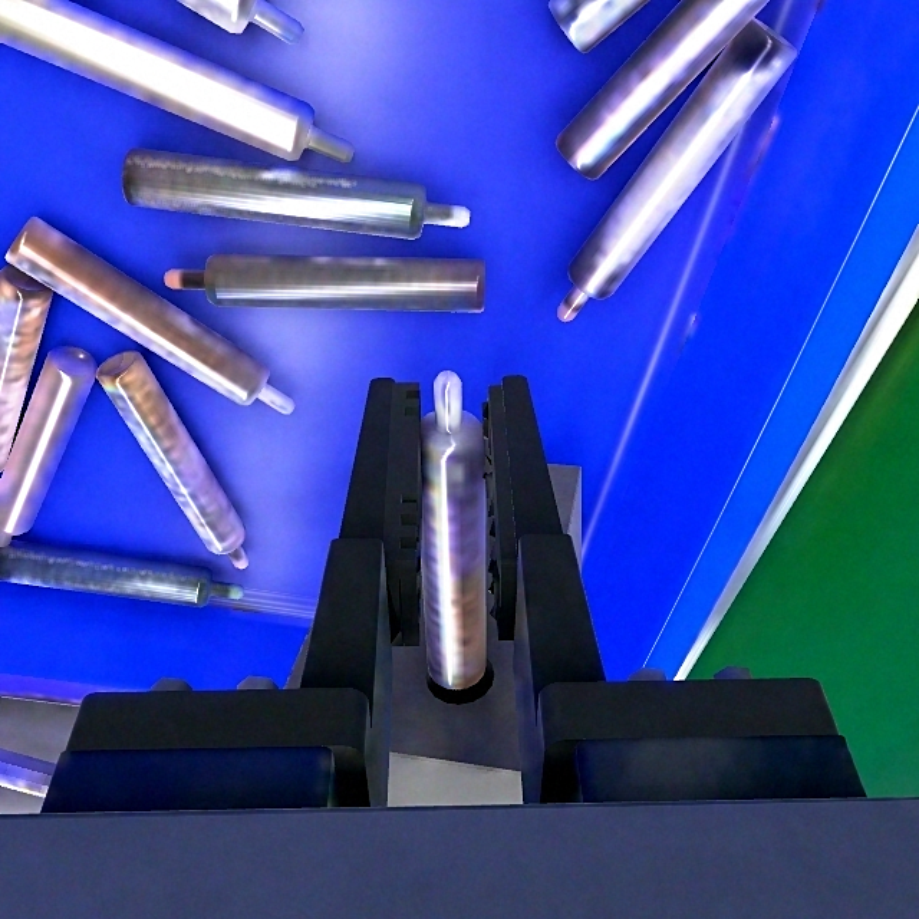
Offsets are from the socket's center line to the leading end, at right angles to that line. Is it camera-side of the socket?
No.

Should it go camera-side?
Yes.

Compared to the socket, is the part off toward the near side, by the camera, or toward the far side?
Toward the far side, 0.7 mm.

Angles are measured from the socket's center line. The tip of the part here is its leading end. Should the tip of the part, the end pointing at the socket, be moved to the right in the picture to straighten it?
Yes

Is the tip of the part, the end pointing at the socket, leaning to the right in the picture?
No

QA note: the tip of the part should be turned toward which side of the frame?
Right
